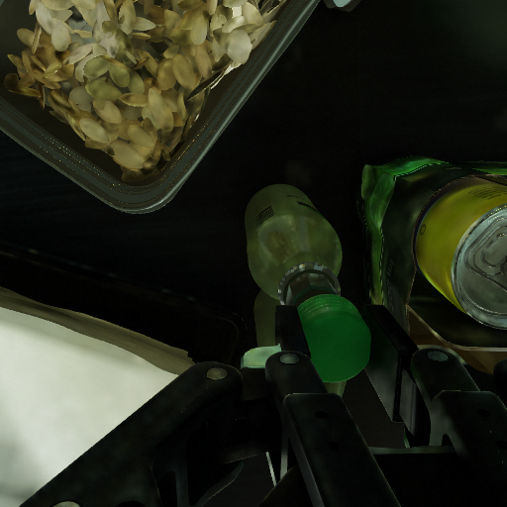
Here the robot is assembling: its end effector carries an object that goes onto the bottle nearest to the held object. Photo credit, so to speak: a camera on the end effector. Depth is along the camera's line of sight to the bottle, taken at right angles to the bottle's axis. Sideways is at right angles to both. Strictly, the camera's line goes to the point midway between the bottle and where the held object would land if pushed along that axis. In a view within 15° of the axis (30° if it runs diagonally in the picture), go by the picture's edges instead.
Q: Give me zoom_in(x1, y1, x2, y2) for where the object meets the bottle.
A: zoom_in(270, 240, 410, 380)
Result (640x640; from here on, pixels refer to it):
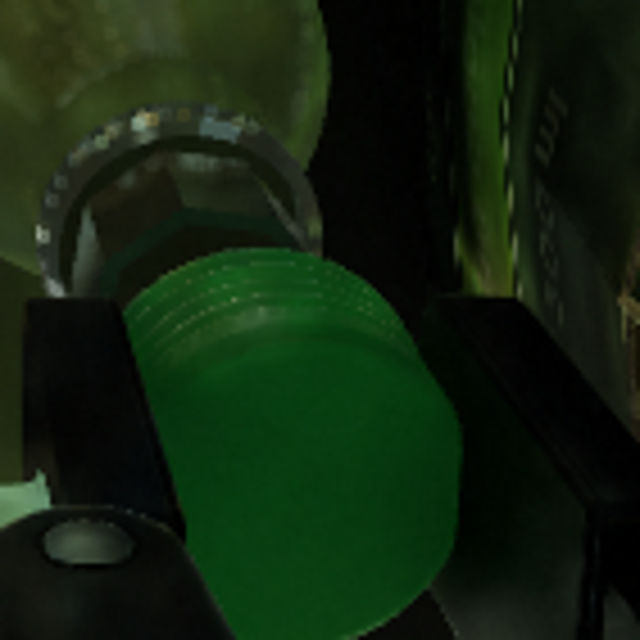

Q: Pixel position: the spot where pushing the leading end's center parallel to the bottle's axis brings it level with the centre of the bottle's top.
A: [223, 334]

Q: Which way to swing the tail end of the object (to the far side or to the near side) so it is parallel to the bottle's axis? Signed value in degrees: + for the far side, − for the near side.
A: 2

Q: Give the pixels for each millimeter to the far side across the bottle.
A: 11.0

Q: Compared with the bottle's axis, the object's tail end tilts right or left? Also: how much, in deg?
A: 1 degree right

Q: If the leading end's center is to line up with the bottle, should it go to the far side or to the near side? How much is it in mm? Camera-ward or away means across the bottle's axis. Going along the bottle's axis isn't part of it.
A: 1.7 mm to the near side

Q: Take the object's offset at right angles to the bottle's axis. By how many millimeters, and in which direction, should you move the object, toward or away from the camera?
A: 1.7 mm toward the camera

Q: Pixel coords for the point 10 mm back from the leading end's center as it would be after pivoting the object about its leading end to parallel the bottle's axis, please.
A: [273, 454]

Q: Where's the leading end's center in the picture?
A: [249, 396]

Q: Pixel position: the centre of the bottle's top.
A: [210, 319]

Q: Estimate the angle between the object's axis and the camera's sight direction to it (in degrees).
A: 25

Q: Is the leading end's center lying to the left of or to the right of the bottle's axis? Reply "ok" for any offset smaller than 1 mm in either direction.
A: ok
